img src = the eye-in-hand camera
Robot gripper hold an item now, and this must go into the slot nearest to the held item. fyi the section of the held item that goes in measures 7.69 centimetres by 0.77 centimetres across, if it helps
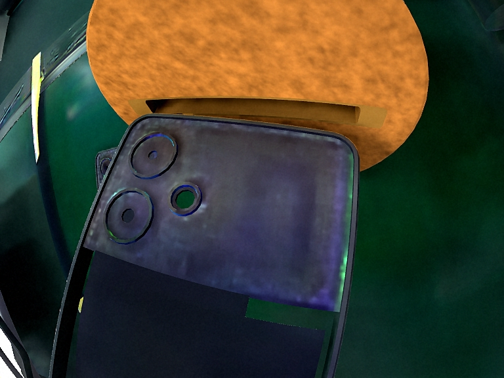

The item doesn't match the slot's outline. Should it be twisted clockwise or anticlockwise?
anticlockwise
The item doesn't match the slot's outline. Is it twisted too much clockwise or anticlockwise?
clockwise
